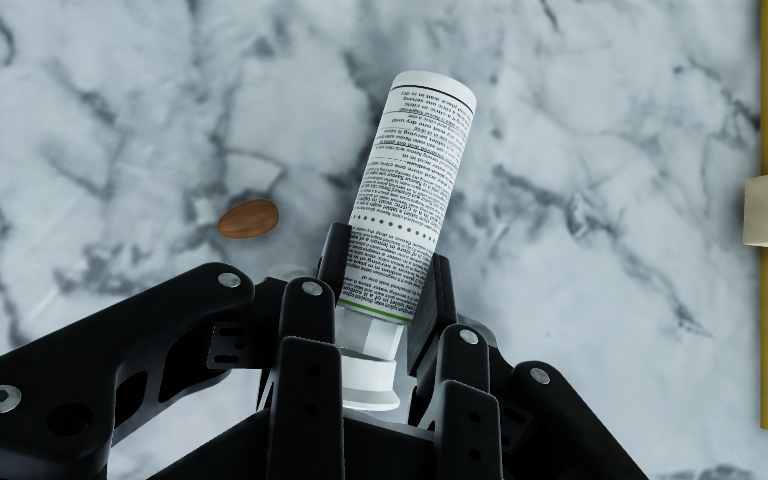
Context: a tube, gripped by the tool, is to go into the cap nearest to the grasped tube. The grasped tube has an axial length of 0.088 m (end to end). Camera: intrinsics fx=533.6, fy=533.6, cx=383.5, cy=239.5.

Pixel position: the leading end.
(358, 348)
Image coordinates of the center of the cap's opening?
(351, 353)
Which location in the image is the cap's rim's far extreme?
(352, 349)
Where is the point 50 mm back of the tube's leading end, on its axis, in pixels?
(403, 198)
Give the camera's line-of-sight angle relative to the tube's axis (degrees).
84°
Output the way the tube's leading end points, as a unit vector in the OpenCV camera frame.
[-0.29, 0.95, -0.11]
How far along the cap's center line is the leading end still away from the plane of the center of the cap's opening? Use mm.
1.6 mm
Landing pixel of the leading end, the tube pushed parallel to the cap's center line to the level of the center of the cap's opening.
(357, 353)
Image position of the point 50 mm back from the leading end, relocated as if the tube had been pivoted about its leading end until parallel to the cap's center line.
(387, 195)
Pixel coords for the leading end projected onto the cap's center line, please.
(352, 347)
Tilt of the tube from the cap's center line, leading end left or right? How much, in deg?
left, 6°
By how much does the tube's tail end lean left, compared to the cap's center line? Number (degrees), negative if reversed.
-6
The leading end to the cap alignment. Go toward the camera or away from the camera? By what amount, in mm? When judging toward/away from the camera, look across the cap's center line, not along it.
Unclear from this view: somewhere between 7.0 mm toward and 7.0 mm away. A closer look or another angle would help.
